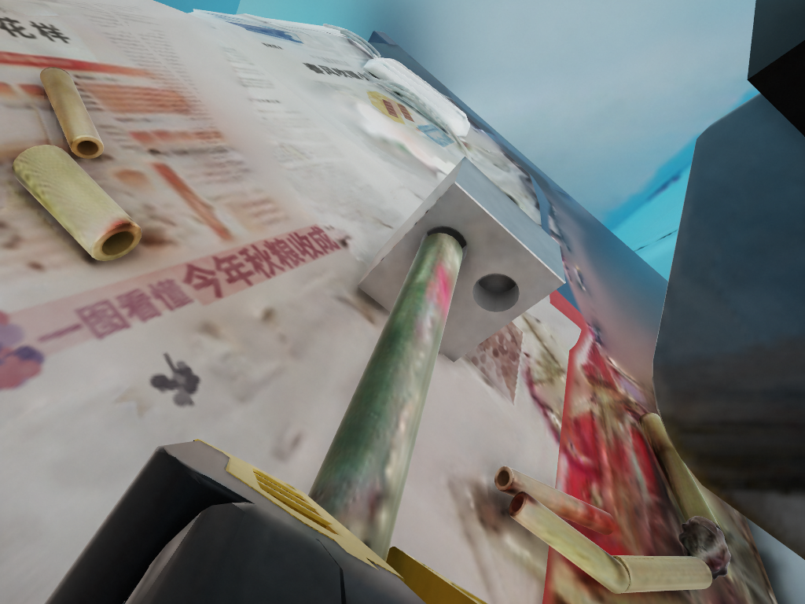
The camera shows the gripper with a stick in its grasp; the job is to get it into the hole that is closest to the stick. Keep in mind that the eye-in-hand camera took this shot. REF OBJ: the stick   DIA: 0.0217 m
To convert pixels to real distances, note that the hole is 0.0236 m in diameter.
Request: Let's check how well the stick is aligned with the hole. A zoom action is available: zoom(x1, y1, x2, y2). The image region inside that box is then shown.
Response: zoom(370, 210, 530, 370)
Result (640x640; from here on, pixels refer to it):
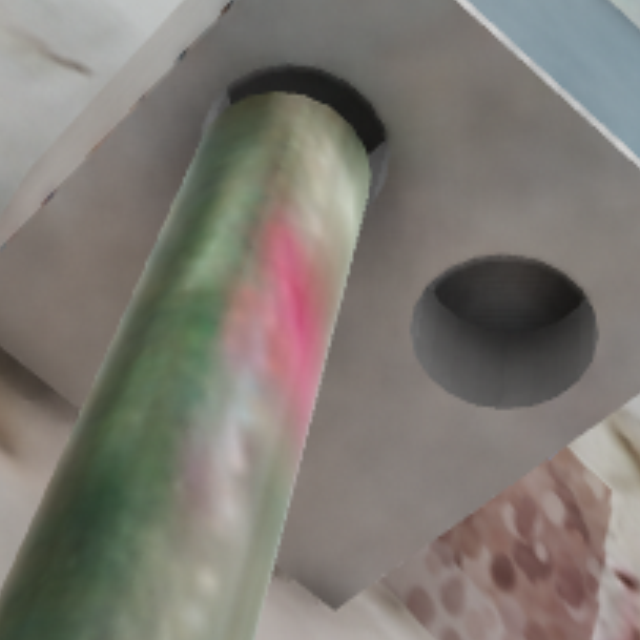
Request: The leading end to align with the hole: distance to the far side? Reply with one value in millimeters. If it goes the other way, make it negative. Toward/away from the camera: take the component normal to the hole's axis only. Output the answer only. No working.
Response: -1.9
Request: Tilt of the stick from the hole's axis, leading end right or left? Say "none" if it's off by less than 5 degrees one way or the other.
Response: none
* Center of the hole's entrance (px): [293, 153]
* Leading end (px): [282, 171]
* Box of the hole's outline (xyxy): [200, 65, 387, 235]
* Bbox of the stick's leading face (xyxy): [197, 90, 370, 247]
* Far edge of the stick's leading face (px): [258, 243]
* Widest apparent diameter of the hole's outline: 189 px
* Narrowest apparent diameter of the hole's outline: 168 px
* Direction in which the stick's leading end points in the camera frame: [0.23, -0.54, 0.81]
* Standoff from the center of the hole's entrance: 1.8 mm
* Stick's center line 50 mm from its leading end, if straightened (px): [206, 399]
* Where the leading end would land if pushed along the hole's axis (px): [285, 164]
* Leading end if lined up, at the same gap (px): [291, 159]
